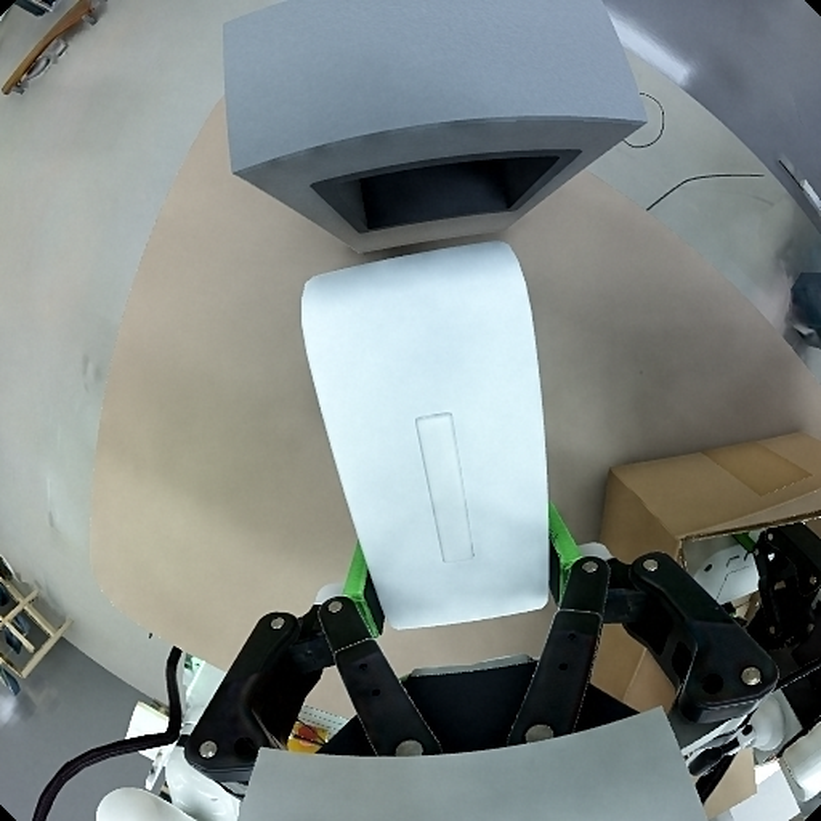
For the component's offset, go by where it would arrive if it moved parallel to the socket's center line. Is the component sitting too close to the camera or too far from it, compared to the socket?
Too close
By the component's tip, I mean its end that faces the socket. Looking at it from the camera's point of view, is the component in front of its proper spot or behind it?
front
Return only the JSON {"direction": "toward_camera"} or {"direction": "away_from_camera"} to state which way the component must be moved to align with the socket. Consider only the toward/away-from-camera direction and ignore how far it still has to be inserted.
{"direction": "away_from_camera"}
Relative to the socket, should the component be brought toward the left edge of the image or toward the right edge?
It should be brought toward the right edge.
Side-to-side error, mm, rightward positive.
-16.0 mm
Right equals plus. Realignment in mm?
16.0 mm
